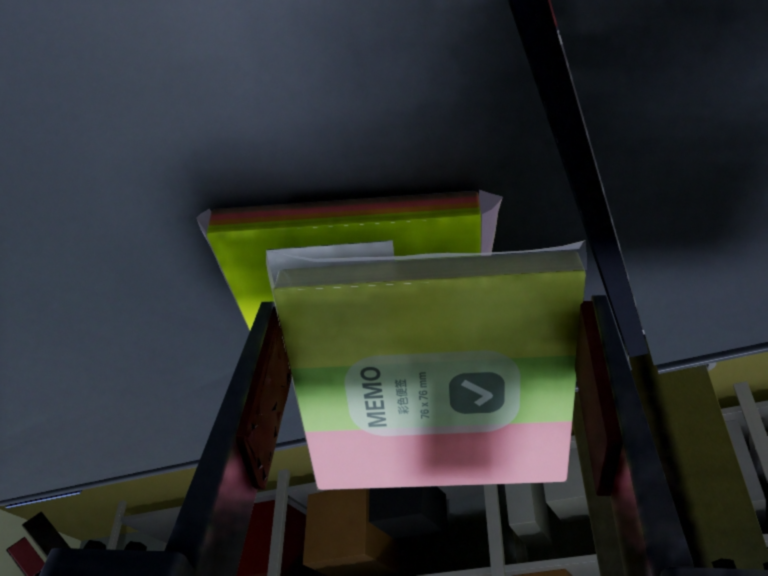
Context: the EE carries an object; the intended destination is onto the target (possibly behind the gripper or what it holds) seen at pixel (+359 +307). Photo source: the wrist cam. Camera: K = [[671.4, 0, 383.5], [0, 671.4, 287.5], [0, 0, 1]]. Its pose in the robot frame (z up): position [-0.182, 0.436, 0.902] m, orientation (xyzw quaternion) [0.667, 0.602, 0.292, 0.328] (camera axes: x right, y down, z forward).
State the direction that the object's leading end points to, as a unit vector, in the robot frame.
[0.30, 0.00, -0.95]
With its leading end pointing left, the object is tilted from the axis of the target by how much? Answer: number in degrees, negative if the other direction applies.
-1
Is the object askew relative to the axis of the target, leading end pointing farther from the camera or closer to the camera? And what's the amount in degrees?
18 degrees farther
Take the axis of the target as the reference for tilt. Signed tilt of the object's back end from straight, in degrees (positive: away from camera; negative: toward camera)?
-18°
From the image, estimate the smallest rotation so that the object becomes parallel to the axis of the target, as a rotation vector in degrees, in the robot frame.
[0, 18, 0]
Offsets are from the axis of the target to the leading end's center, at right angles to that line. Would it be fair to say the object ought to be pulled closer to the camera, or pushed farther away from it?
pushed
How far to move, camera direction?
5.3 mm away from the camera.
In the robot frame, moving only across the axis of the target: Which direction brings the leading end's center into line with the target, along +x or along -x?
+x
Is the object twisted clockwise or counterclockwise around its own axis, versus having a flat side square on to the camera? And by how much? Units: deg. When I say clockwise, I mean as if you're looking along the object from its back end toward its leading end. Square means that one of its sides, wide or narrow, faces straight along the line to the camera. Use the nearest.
2 degrees counterclockwise
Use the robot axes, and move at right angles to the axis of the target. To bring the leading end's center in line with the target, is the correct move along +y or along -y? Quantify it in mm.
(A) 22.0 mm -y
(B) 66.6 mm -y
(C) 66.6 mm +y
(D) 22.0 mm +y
A
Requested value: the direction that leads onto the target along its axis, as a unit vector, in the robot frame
[0.00, 0.00, -1.00]
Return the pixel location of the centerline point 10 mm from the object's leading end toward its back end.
(431, 395)
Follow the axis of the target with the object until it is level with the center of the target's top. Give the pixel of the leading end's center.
(427, 297)
